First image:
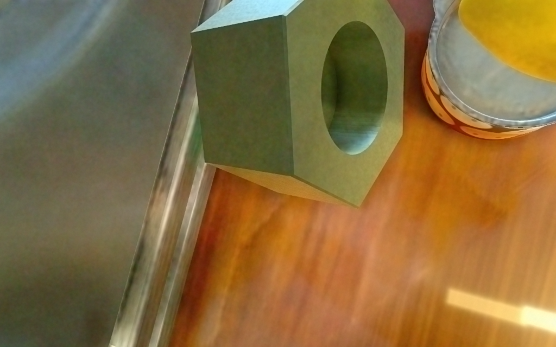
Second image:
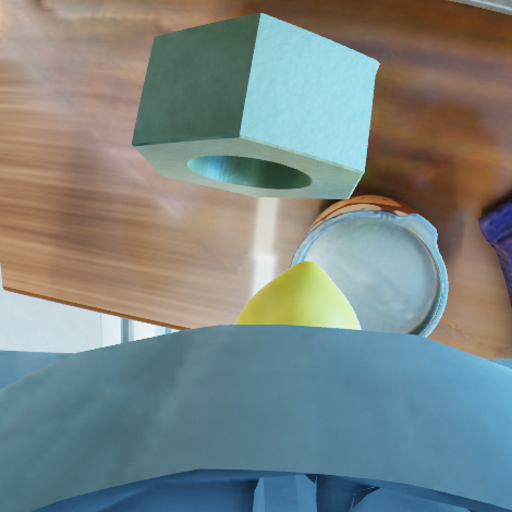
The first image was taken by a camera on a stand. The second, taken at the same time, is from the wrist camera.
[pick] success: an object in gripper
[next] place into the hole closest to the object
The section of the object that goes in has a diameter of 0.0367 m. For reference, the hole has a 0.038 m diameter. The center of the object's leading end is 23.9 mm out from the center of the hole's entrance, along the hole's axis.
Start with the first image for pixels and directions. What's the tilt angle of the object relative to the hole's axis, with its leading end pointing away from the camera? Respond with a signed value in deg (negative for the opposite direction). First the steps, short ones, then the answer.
If it were straight, the object would be seen about 73° from end-on
It's seen about 70° from end-on
Its tail end leans 73 - 70 = 3° toward the camera, so its leading end points away from the camera
Final answer: 3
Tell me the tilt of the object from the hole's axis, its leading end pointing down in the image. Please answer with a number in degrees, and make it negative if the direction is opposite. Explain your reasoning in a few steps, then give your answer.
Leading end at (459, 12)
10 mm back along its center line: (502, 4)
If it were straight, that would be at (503, 6)
The difference has a component of 1.8 px up in the image
At about 4.47 px/mm, that's 1.8 / 4.47 = 0.4 mm
Its tail end leans asin(0.4 / 10) = 2° that way, so its leading end points down in the image
Final answer: 2
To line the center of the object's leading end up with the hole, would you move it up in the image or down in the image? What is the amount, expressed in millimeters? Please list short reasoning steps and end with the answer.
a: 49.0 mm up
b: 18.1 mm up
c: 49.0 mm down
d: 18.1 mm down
Leading end at (459, 12), hole at (358, 89)
Gap along the axis ≈ 23.9 mm
Pushed straight in, it lands at (375, 24)
Its miss has a component of 63.6 px up in the image
Scale that way ≈ 3.51 px/mm
Offset = 63.6 / 3.51 = 18.1 mm
Final answer: d
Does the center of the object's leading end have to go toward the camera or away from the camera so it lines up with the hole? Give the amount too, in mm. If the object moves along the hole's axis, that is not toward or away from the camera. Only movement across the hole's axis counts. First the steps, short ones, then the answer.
The first image: leading end at (459, 12), hole at (358, 89)
The second image: leading end at (308, 261), hole at (249, 173)
Let g be the gap along the axis, d the offset away from the first image's camera, and s the offset downward in the first image
s ≈ -18.1 mm
In the first image it looks 25.3 mm out along the axis: 0.87 g + 0.49 d + 0.04 s = 25.3
In the second image it looks 20.9 mm across the axis (right is positive): 0.61 d - 0.79 s = 20.9
Solving: g = 23.8 mm, d = 10.8 mm
Final answer: Toward, 10.8 mm
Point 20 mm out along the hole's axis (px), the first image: (427, 88)
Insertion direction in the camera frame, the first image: [-0.75, -0.12, 0.65]
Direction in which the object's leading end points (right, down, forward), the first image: [-0.71, -0.10, 0.70]
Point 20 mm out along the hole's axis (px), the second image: (240, 238)
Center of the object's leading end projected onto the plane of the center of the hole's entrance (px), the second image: (319, 182)
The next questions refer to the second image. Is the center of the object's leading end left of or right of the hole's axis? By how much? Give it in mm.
Right, 21.1 mm
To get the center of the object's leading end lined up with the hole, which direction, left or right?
Left
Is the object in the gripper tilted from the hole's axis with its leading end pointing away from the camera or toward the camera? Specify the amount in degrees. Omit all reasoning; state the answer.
Away, 4 degrees
